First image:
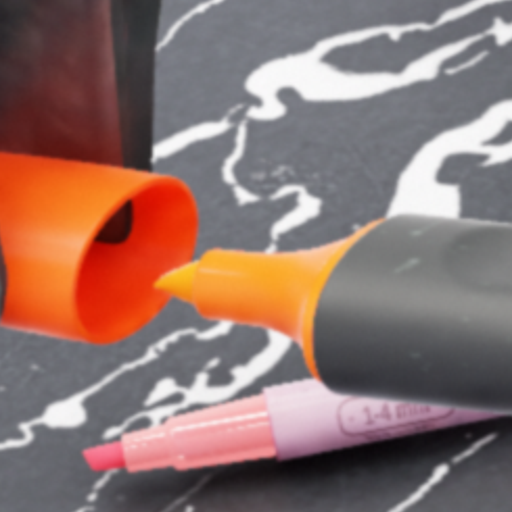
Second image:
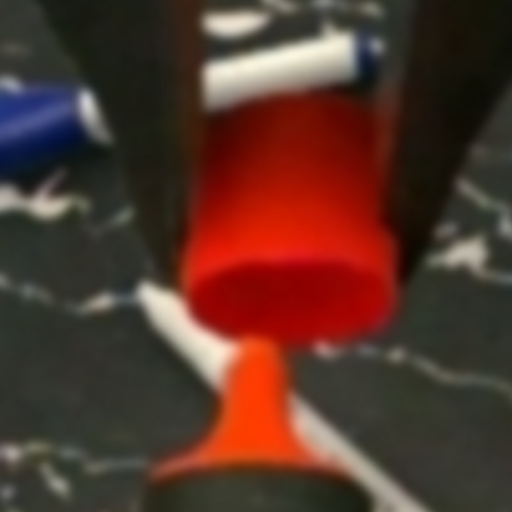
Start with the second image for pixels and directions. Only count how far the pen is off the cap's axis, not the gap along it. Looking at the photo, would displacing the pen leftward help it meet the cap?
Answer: No
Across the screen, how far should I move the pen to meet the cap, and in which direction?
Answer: 4 mm to the right
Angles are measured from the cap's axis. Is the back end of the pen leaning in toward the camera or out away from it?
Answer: toward
